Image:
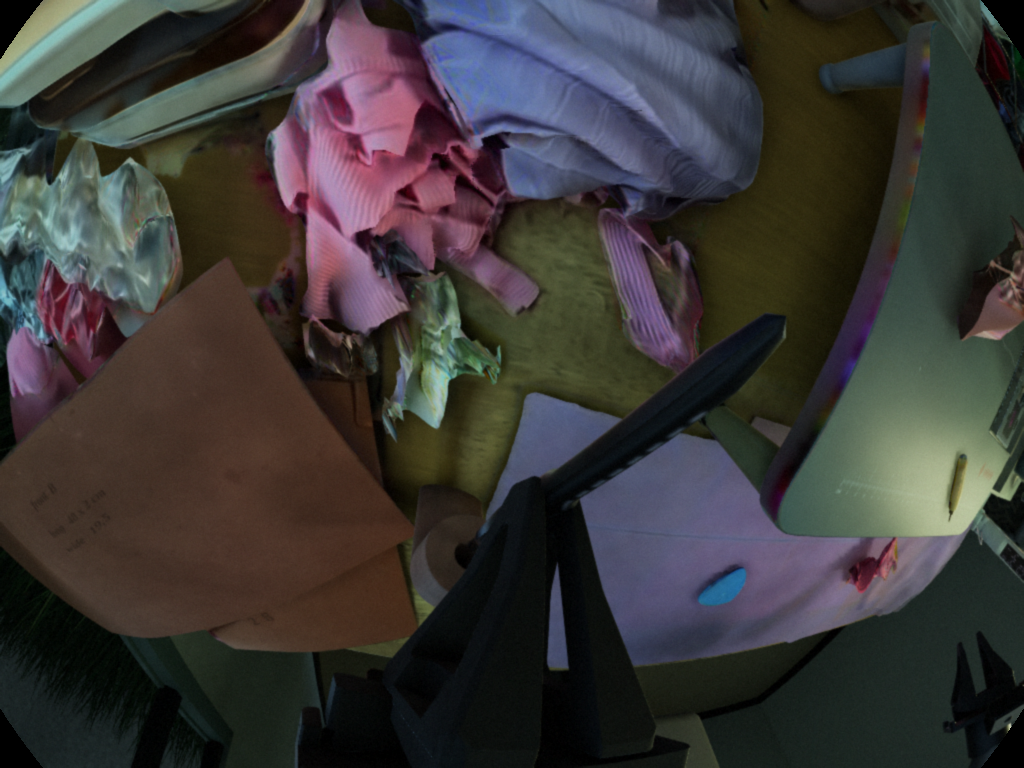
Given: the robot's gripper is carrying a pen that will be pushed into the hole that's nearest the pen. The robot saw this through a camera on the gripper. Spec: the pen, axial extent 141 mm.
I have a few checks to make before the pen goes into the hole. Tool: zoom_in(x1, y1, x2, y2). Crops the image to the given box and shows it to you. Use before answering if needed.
zoom_in(410, 500, 510, 600)
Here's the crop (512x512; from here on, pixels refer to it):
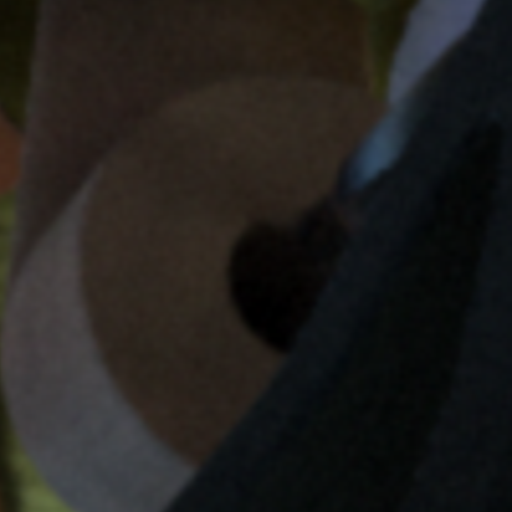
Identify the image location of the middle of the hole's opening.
(306, 284)
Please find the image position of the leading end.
(330, 233)
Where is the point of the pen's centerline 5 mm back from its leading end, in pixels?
(355, 218)
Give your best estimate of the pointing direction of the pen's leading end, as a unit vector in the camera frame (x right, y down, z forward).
[-0.46, 0.55, 0.69]
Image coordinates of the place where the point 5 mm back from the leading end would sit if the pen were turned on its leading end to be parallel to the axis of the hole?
(352, 214)
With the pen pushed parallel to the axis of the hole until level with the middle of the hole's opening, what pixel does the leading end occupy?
(319, 242)
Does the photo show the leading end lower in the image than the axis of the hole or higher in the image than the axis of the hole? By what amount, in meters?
0.004 m higher
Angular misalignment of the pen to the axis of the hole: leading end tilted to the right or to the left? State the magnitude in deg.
3° left
